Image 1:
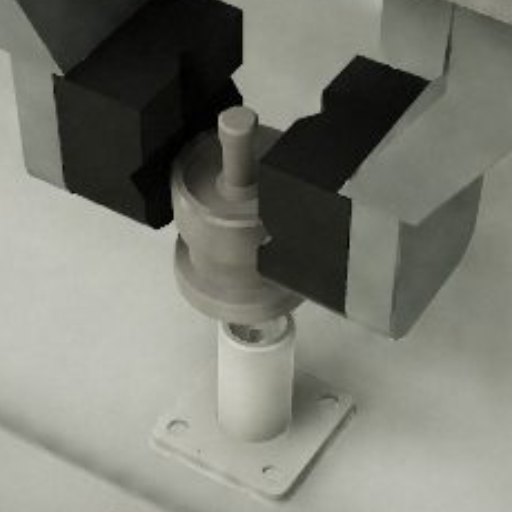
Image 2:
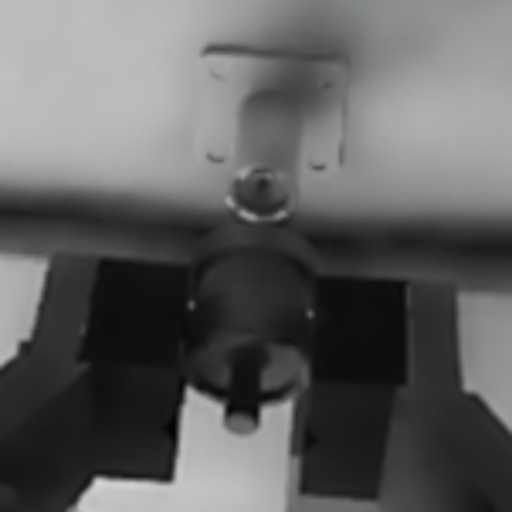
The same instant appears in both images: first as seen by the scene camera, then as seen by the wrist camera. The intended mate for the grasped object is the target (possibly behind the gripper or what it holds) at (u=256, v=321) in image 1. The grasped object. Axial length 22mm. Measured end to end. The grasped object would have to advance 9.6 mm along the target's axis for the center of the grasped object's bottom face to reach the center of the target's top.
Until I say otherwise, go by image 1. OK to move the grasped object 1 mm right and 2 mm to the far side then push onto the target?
No. Tilt the grasped object's tail end 3° right and 7° to the far side, pivoting on its leading end. Then make that move, and slide it straight on.

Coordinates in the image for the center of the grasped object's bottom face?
(247, 270)

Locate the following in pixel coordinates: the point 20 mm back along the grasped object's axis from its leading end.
(239, 132)

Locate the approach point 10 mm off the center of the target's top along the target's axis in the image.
(258, 253)

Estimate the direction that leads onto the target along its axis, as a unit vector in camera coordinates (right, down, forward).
[-0.05, 0.71, 0.70]

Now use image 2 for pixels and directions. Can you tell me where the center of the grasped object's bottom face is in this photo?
(255, 266)

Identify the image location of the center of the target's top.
(262, 195)

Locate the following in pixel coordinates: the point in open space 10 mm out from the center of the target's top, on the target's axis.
(255, 252)

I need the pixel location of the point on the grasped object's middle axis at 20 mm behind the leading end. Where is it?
(242, 412)

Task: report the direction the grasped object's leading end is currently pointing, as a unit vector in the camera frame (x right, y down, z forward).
[0.11, -0.55, 0.83]

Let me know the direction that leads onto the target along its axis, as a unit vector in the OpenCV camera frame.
[0.12, -0.44, 0.89]

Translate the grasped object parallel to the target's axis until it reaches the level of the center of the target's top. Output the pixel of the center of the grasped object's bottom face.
(261, 211)

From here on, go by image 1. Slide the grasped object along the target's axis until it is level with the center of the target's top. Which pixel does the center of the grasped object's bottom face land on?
(245, 335)
